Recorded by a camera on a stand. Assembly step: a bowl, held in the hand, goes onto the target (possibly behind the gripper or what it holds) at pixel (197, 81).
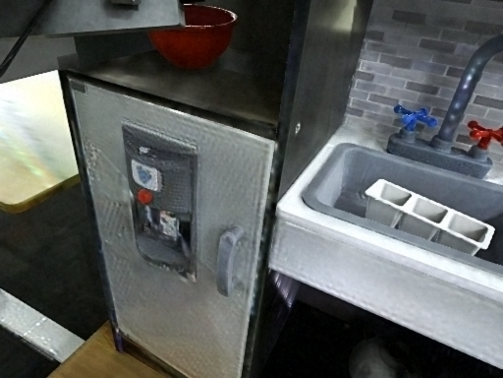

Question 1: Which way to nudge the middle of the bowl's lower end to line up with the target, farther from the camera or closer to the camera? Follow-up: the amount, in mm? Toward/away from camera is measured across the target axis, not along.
Hard to tell from this view: somewhere between 23.0 mm closer and 6.0 mm closer. A closer look or another angle would help.
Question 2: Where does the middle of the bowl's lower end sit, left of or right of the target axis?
left
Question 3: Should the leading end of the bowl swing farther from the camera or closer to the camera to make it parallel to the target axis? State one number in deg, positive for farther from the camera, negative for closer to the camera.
-5
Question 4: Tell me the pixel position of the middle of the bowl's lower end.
(191, 62)
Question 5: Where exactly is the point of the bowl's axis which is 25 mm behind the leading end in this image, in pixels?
(191, 40)
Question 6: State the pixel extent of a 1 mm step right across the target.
0.8
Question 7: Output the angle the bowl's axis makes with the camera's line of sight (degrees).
71
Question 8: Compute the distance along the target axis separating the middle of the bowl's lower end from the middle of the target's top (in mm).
19.9
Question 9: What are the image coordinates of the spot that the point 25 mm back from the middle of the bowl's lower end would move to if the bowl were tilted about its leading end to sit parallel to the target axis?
(191, 40)
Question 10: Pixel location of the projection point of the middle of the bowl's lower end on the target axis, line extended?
(197, 64)
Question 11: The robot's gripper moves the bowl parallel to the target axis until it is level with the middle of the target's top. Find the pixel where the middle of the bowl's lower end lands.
(191, 78)
